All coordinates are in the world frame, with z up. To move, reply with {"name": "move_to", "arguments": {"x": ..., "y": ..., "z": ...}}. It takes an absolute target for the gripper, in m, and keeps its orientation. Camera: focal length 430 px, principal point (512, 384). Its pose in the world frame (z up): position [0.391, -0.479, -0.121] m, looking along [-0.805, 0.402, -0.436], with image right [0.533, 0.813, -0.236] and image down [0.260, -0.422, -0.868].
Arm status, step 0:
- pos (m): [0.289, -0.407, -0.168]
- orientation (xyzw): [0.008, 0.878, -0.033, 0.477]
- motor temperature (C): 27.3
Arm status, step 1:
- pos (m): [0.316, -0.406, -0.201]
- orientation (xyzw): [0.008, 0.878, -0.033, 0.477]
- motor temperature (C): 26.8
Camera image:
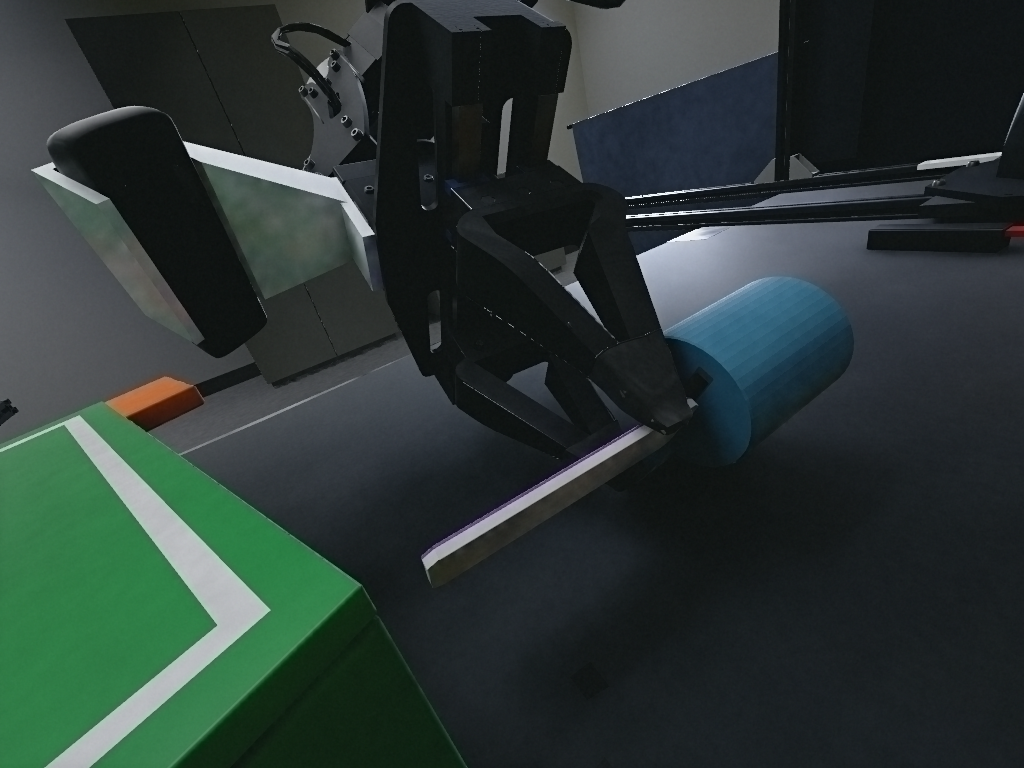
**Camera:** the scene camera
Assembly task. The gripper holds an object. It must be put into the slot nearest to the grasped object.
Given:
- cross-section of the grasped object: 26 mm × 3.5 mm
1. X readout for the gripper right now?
0.316 m
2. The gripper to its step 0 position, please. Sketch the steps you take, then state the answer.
Now at [0.316, -0.406, -0.201]
Move by [-0.027, -0.001, 0.033]
x: 0.316 - 0.027 = 0.289
y: -0.406 - 0.001 = -0.407
z: -0.201 + 0.033 = -0.168
=> {"name": "move_to", "arguments": {"x": 0.289, "y": -0.407, "z": -0.168}}
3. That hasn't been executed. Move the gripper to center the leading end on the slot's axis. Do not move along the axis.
{"name": "move_to", "arguments": {"x": 0.316, "y": -0.406, "z": -0.196}}
